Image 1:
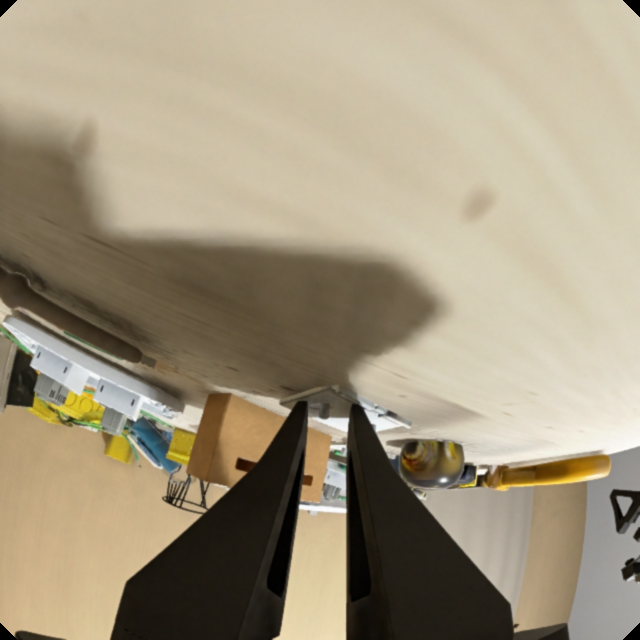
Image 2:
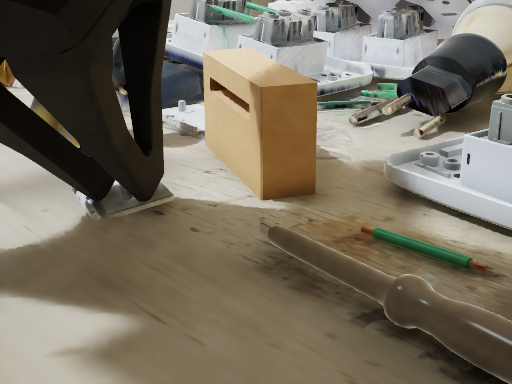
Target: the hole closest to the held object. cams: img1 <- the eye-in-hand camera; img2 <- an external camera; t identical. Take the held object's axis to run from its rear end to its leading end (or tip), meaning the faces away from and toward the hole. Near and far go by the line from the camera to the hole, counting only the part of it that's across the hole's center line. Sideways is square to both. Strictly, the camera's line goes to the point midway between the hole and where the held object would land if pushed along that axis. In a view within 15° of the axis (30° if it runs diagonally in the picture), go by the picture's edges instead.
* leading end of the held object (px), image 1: (321,420)
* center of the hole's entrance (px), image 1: (278,473)
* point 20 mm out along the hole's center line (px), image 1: (310,480)
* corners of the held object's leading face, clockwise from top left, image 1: (279,400), (355,431), (355,435), (279,405)
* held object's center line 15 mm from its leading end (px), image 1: (353,413)
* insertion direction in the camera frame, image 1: [-0.75, 0.22, 0.62]
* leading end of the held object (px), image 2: (155,177)
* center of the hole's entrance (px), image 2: (228,97)
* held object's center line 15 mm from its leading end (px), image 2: (112,189)
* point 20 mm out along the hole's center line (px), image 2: (172,101)
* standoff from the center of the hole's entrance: 29.3 mm
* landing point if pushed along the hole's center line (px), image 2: (238,168)
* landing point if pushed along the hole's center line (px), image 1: (271,419)
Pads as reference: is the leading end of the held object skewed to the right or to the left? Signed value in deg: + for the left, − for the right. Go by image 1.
47
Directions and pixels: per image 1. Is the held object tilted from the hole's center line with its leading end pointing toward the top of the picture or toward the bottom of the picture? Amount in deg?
9 degrees down
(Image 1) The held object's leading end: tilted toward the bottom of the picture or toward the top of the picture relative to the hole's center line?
down
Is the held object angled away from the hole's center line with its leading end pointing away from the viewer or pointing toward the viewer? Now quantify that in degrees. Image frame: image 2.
1 degree away
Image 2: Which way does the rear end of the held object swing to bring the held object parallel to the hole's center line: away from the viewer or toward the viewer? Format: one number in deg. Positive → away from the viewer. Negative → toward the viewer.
1
